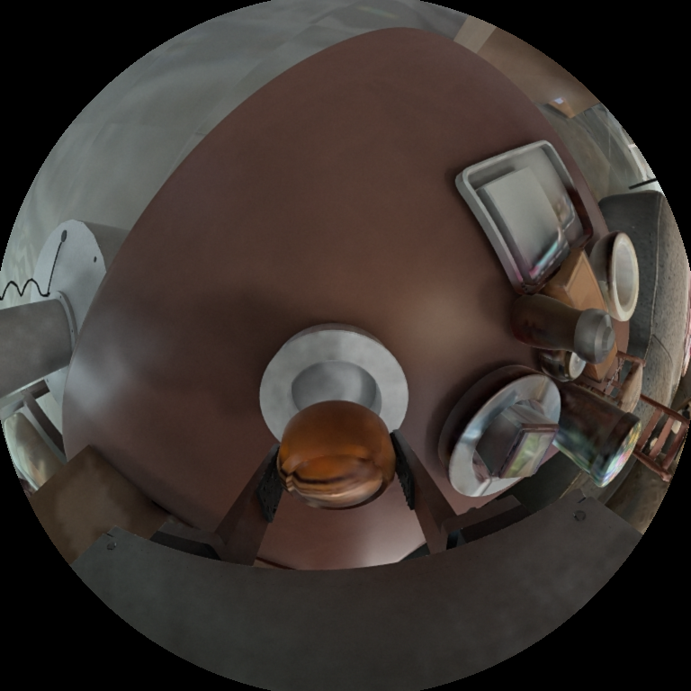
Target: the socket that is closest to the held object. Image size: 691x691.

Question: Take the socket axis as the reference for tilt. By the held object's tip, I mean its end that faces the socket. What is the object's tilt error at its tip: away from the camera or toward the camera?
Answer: The tip is off by 9° toward the camera.
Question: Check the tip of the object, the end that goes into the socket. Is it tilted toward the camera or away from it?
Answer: Toward the camera
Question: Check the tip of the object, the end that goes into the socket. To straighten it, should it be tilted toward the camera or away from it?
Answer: Away from it
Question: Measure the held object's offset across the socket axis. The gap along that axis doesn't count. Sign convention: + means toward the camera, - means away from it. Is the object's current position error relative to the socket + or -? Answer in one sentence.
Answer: The error is -.
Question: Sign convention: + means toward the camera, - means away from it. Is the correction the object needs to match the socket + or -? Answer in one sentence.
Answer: The correction is +.
